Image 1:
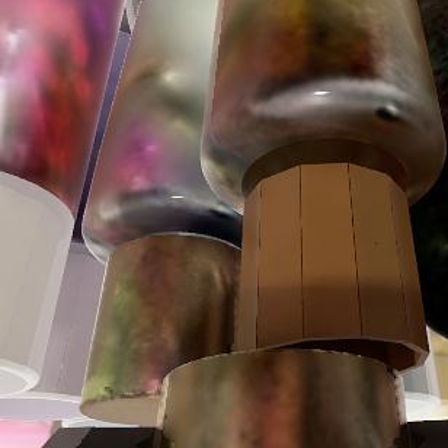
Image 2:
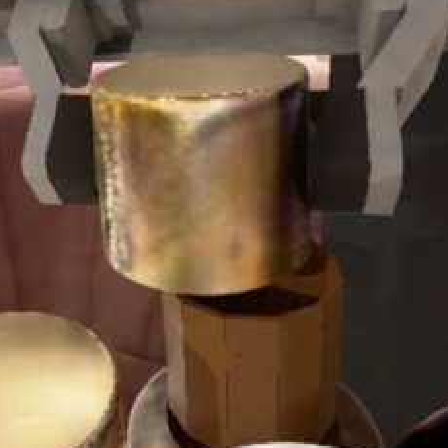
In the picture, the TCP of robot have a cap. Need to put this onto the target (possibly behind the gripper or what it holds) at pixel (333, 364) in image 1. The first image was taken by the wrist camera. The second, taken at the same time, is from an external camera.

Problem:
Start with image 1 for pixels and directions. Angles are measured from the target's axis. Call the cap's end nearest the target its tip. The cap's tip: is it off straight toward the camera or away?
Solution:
Away, by 3°.
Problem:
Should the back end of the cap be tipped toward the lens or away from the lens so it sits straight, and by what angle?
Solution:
Away from the lens, 3°
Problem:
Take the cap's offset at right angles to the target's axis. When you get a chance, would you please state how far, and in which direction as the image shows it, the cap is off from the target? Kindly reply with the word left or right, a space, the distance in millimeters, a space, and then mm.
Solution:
left 8.6 mm
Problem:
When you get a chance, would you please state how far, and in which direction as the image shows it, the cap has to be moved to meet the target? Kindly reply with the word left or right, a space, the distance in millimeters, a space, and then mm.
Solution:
right 8.6 mm
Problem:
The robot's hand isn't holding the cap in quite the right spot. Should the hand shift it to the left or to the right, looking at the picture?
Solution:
It should shift it to the right.
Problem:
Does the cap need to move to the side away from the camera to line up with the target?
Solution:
Yes
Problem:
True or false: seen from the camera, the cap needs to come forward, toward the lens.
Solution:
False
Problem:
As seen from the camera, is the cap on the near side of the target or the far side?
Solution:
near
